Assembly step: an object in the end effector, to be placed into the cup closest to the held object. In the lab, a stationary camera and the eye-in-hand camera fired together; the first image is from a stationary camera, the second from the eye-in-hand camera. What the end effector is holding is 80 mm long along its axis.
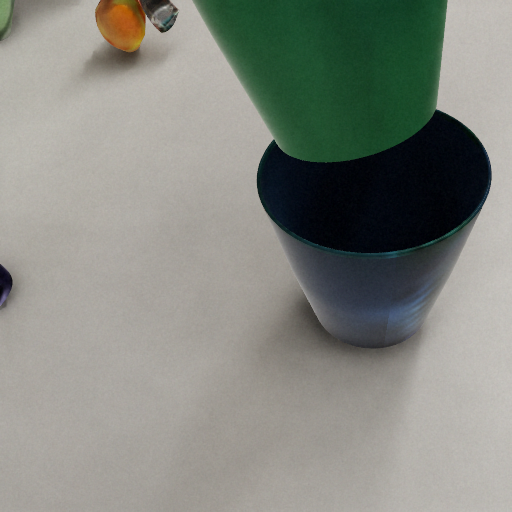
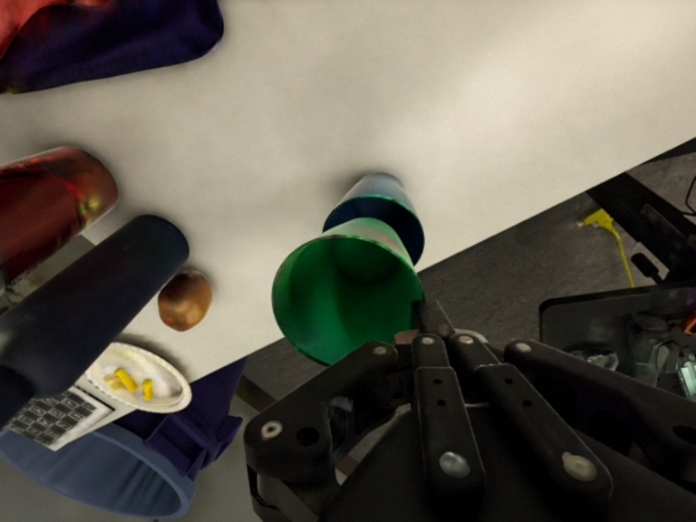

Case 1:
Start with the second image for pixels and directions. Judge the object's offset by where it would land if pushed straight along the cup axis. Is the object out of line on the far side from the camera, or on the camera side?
On the camera side, 4.4 mm.
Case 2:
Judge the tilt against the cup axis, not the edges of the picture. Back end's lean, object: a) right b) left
b
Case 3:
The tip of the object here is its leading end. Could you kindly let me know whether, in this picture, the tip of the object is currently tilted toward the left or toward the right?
The tip is tilted toward the right.
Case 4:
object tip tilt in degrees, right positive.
3
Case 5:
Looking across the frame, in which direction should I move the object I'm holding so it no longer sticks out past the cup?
To the right.
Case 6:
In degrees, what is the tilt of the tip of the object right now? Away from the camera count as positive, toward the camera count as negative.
+13°
